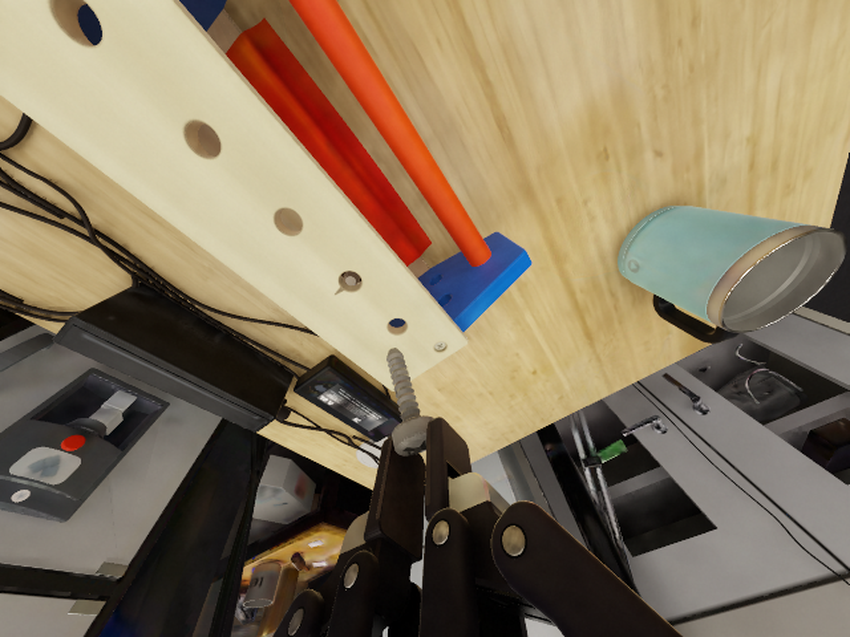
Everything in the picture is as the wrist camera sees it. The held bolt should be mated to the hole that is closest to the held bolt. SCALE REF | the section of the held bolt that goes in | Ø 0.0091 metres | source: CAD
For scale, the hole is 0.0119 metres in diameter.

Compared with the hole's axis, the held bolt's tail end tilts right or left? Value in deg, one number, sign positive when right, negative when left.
+11
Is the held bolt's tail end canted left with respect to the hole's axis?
no
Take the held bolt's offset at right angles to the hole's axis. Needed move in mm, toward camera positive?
-3.2 mm
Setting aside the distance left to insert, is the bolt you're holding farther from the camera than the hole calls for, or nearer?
Nearer
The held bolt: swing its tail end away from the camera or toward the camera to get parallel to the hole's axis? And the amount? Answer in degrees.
toward, 14 degrees
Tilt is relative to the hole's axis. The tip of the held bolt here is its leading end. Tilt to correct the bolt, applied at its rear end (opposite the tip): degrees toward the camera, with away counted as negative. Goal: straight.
14°
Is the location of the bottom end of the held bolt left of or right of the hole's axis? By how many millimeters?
left, 3.1 mm
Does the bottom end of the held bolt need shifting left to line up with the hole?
no
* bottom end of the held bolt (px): (393, 351)
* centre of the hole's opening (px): (397, 326)
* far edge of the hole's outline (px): (397, 334)
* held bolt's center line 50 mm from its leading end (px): (419, 447)
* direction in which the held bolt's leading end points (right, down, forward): [-0.30, -0.69, 0.66]
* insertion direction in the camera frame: [-0.13, -0.53, 0.84]
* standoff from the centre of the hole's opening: 27.9 mm
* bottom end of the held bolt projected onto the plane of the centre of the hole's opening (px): (392, 322)
